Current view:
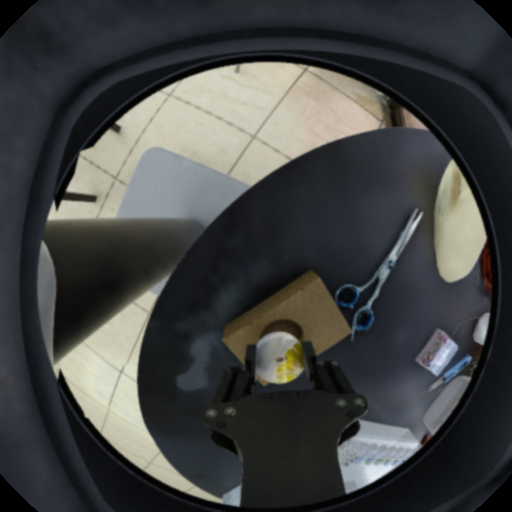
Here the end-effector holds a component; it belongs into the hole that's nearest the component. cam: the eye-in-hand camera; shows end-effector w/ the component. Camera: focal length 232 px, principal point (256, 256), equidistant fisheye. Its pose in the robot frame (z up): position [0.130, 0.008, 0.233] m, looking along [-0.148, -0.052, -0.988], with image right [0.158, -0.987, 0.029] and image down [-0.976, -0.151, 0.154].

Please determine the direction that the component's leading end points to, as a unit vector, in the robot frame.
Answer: [-0.24, -0.10, -0.97]

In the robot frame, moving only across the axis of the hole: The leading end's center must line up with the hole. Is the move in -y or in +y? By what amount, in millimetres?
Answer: 4.6 mm -y

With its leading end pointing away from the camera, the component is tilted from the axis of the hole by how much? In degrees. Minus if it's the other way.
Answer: 14.9

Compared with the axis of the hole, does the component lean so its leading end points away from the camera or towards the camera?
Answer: Away

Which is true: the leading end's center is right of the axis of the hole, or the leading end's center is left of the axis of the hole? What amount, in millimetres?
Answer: 6.0 mm left

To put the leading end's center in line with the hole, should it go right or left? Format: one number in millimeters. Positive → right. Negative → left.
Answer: 6.0

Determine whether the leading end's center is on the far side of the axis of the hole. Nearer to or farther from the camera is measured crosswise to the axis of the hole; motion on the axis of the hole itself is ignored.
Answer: Yes

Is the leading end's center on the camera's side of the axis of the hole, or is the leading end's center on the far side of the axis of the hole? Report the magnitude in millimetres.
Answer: 2.2 mm to the far side

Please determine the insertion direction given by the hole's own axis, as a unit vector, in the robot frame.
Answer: [0.00, 0.00, -1.00]

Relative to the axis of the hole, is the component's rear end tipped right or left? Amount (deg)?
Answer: 0.2° left

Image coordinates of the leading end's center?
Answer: (278, 354)

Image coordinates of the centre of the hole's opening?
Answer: (282, 339)

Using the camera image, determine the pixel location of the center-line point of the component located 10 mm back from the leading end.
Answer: (279, 358)

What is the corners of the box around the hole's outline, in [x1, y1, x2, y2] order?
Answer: [259, 319, 304, 357]

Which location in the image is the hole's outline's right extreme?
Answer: (304, 333)

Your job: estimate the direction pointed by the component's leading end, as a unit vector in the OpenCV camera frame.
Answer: [0.04, 0.10, 0.99]

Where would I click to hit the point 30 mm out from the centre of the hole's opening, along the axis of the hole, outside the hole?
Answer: (286, 357)

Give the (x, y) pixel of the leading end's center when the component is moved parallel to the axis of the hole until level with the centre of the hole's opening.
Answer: (276, 342)
